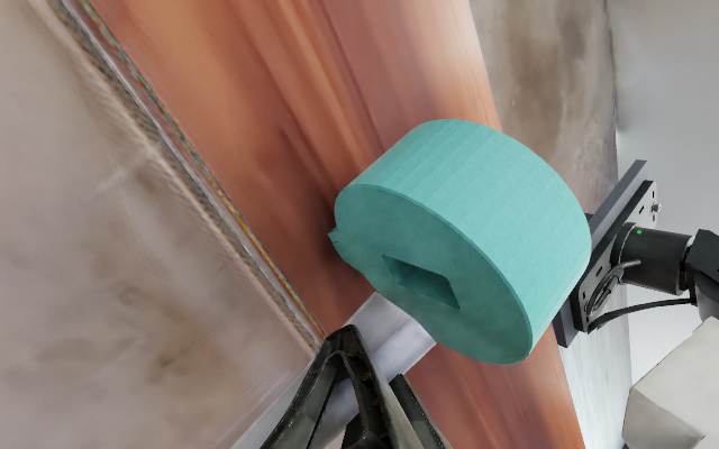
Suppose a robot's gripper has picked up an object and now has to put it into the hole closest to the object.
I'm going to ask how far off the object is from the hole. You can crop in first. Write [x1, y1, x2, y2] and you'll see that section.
[310, 210, 540, 440]
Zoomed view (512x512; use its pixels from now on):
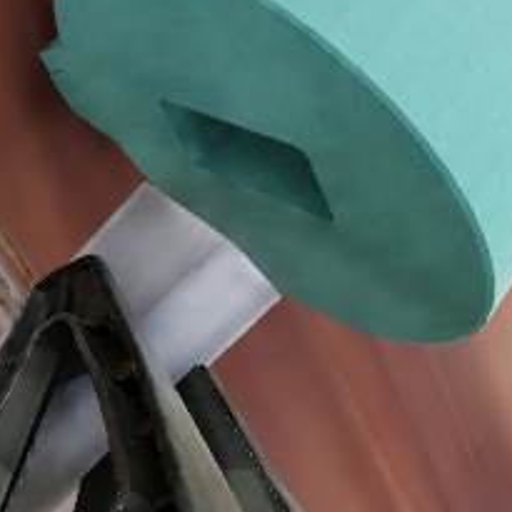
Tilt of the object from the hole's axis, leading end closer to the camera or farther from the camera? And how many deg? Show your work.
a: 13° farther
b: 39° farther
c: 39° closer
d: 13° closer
If it were straight, the object would be seen about 71° from end-on
It's seen about 84° from end-on
Its back end leans 84 - 71 = 13° farther from the camera, so its leading end points closer to the camera
=> d
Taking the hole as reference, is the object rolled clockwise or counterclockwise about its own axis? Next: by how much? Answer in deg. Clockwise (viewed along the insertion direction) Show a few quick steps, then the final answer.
Across its leading end, its midline runs from (183, 207) to (232, 260)
Matched to the hole, that would run from (187, 210) to (228, 257)
So it's rolled about 9° counterclockwise
=> 9° counterclockwise
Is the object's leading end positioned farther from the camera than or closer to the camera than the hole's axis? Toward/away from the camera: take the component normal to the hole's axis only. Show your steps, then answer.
Leading end at (208, 234), hole at (241, 157)
Gap along the axis ≈ 12.0 mm
Pushed straight in, it lands at (248, 189)
Its miss has a component of 19.6 px farther from the camera
Scale that way ≈ 2.11 px/mm
Offset = 19.6 / 2.11 = 9.3 mm
=> farther
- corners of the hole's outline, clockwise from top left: (155, 96), (304, 149), (336, 224), (191, 163)
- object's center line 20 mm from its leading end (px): (134, 318)
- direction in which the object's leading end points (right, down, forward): [0.69, -0.70, 0.18]
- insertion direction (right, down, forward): [0.67, -0.63, 0.40]
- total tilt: 13°
